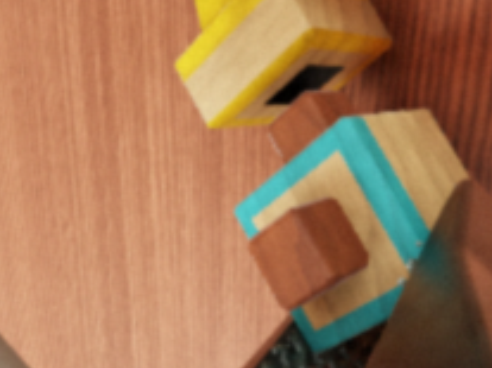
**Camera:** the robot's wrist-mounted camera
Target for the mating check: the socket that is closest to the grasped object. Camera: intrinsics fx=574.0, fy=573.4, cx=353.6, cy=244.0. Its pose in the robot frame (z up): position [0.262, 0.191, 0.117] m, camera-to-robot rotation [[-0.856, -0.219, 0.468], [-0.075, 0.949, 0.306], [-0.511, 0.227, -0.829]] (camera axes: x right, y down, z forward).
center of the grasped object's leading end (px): [303, 106]
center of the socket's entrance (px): [304, 86]
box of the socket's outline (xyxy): [261, 64, 346, 106]
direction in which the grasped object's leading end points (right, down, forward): [-0.50, -0.86, 0.07]
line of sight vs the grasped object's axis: 72 deg
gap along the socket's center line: 5.9 mm
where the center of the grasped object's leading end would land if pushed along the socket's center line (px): [288, 81]

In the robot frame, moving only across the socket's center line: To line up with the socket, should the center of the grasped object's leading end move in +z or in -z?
-z

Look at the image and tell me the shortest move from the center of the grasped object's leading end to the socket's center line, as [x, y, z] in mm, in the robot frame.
[1.3, 1.1, -7.3]

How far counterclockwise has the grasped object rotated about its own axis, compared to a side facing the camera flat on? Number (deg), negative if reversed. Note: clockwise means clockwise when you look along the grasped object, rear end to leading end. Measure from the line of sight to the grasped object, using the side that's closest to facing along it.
33

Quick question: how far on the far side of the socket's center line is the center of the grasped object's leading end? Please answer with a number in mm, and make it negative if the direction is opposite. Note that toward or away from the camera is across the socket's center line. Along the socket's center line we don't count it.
-7.1

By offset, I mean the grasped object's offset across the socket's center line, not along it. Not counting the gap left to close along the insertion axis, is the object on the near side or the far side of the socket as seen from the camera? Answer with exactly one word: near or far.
near

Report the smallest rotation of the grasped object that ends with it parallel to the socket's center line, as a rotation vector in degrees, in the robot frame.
[0, 0, -1]

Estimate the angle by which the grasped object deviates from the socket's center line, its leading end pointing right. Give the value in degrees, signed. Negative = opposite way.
-1

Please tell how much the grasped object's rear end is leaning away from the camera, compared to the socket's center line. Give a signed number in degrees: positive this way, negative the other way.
-1
